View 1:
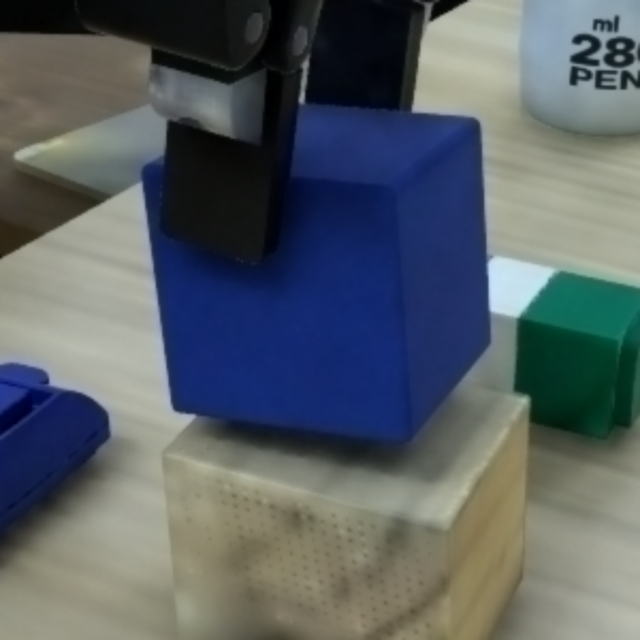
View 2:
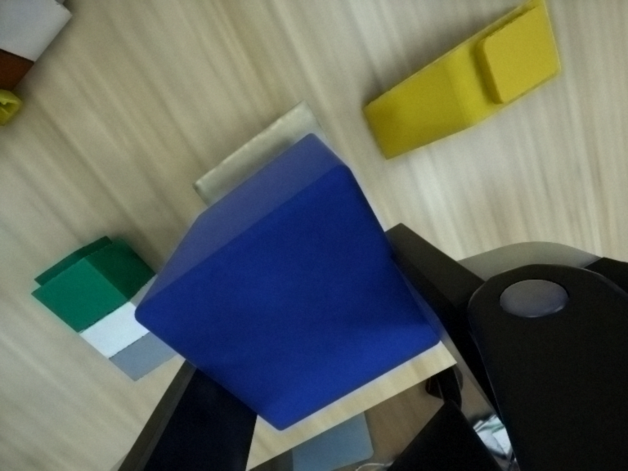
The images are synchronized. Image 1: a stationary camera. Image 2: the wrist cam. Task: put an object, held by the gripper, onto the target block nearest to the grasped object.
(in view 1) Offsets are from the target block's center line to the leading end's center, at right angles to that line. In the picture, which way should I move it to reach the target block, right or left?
right
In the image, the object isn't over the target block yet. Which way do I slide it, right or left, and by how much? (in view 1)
Right, 3.3 mm
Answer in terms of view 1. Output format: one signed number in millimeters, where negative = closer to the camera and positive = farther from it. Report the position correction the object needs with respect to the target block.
-5.6
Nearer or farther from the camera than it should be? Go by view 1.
farther
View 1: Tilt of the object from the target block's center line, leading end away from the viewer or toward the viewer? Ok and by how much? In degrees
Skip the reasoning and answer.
6.7° toward
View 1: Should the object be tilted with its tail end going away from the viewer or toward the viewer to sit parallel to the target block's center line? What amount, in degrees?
6.7° toward
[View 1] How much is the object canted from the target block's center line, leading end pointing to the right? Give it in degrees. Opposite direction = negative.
4.5
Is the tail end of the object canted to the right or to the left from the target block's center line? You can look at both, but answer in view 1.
Left
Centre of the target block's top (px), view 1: (355, 421)
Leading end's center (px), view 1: (339, 380)
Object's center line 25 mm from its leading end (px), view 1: (329, 268)
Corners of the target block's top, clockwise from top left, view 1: (146, 449), (277, 331), (544, 396), (448, 529)
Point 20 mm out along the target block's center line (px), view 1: (355, 338)
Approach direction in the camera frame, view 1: [-0.09, 0.87, 0.49]
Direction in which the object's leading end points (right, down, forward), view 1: [0.00, 0.92, 0.40]
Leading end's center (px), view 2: (293, 231)
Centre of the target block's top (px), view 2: (292, 211)
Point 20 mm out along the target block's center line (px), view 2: (295, 223)
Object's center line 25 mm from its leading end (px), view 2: (298, 265)
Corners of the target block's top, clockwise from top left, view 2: (183, 178), (305, 97), (385, 238), (281, 303)
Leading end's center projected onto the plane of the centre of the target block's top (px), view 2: (292, 226)
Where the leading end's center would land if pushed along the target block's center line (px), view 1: (339, 407)
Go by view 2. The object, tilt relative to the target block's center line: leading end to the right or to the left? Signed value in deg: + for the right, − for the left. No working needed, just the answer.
-0.2
